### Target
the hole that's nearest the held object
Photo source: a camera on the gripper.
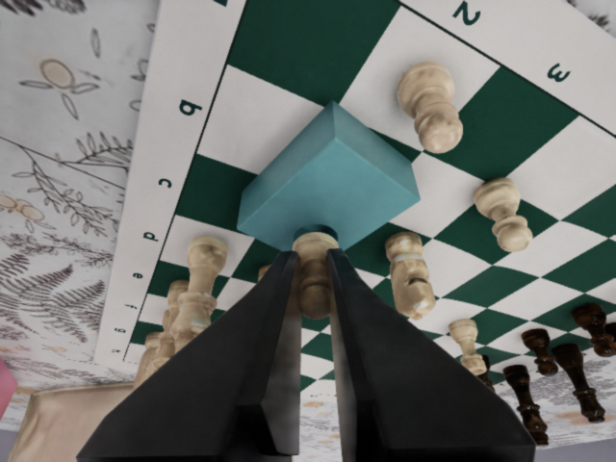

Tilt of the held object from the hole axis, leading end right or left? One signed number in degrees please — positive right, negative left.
0
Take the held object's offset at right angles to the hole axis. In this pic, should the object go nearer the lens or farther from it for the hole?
Farther
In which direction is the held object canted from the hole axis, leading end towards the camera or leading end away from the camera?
Away
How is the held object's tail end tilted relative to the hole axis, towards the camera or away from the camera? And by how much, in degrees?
9 deg towards
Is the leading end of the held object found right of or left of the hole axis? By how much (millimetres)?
0.1 mm left
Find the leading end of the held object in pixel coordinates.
(315, 248)
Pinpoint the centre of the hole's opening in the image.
(315, 238)
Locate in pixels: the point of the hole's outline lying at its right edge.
(338, 238)
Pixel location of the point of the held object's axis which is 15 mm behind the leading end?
(316, 280)
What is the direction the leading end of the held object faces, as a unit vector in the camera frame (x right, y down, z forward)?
[0.01, -0.66, 0.75]
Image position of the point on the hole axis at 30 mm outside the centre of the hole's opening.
(316, 309)
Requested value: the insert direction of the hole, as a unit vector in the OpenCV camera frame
[0.00, -0.77, 0.64]
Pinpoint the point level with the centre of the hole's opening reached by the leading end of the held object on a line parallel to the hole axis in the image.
(315, 227)
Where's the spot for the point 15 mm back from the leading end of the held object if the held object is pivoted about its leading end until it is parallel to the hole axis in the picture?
(316, 285)
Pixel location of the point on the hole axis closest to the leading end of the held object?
(316, 259)
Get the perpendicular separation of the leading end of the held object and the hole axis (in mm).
6.5
